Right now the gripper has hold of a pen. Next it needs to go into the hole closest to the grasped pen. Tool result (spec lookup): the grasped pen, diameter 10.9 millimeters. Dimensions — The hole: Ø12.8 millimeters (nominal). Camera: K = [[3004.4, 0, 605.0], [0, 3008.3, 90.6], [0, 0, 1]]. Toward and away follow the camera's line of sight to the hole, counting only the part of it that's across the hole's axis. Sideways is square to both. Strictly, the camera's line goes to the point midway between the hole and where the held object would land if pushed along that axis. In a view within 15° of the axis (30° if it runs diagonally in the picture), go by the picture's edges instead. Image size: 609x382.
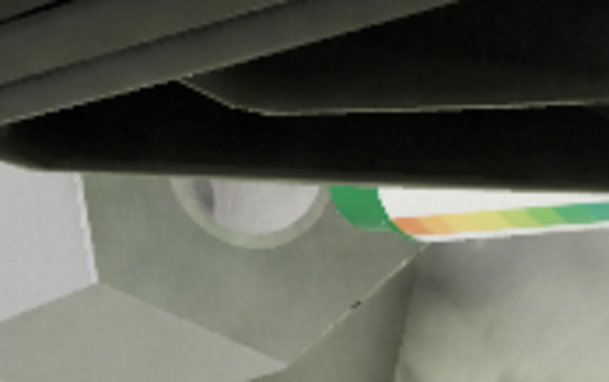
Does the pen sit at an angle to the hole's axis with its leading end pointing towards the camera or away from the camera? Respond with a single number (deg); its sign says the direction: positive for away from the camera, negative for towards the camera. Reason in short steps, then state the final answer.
If it were straight, the pen would be seen about 28° from end-on
It's seen about 39° from end-on
Its rear end leans 39 - 28 = 11° away from the camera, so its leading end points towards the camera
Answer: -11

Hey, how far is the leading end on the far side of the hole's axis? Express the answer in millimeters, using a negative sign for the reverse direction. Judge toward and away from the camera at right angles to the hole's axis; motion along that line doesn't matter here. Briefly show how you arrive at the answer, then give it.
Leading end at [367, 176], hole at [252, 155]
Gap along the axis ≈ 7.2 mm
Pushed straight in, it lands at [329, 192]
Its miss has a component of 56.5 px away from the camera
Scale that way ≈ 11.0 px/mm
Offset = 56.5 / 11.0 = 5.1 mm
Answer: 5.1

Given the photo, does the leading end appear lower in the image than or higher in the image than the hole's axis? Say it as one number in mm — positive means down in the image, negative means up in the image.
5.2

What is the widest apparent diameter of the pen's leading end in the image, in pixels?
111

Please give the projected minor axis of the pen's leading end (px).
86

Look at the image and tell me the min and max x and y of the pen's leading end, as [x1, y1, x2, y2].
[323, 121, 409, 232]

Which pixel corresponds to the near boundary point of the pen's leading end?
[326, 196]
